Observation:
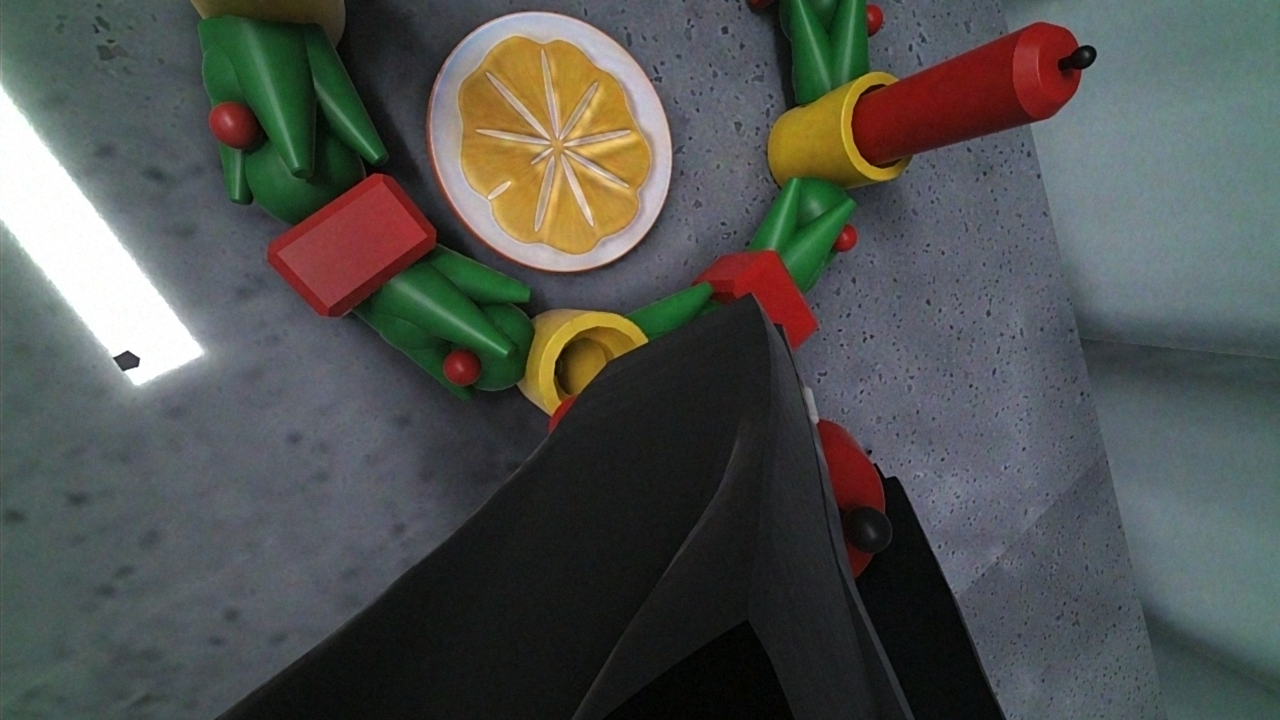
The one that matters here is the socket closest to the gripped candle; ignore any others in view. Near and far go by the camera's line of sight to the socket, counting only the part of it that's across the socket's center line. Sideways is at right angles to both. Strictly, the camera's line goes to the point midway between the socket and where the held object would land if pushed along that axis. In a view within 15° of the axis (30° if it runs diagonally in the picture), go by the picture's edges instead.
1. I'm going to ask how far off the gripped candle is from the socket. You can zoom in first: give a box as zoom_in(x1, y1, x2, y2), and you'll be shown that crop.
zoom_in(390, 240, 710, 560)
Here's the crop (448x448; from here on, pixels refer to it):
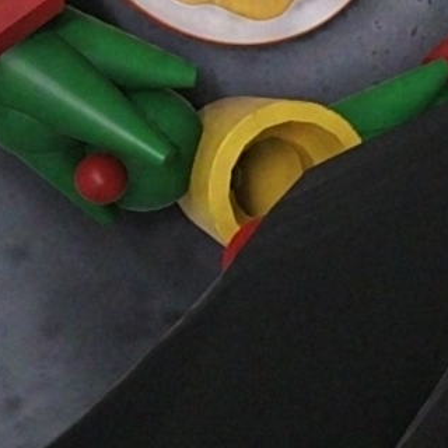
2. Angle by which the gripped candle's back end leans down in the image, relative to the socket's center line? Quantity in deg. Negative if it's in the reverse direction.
-6
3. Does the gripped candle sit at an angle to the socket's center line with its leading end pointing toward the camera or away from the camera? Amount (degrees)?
0 degrees
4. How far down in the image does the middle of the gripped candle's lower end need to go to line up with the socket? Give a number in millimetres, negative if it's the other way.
-11
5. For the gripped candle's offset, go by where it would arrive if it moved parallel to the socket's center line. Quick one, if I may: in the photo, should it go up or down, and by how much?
Up, 11 mm
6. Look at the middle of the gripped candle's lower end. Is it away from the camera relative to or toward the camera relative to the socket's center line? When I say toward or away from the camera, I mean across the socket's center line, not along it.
Toward
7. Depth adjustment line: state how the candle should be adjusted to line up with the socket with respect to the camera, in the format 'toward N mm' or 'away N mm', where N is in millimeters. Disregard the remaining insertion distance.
away 1 mm
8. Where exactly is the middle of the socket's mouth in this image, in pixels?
(295, 188)
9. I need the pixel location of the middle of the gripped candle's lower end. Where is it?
(264, 263)
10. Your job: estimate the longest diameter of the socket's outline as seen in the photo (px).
135 px
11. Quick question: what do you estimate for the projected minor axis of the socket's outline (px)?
125 px
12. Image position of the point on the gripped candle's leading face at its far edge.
(302, 282)
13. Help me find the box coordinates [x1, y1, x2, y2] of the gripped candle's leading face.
[219, 216, 307, 309]
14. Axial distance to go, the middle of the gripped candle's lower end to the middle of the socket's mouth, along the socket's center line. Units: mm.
5 mm
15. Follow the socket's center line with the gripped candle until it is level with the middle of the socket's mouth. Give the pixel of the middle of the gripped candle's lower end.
(252, 254)
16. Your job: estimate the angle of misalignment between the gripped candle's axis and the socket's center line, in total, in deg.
6 degrees
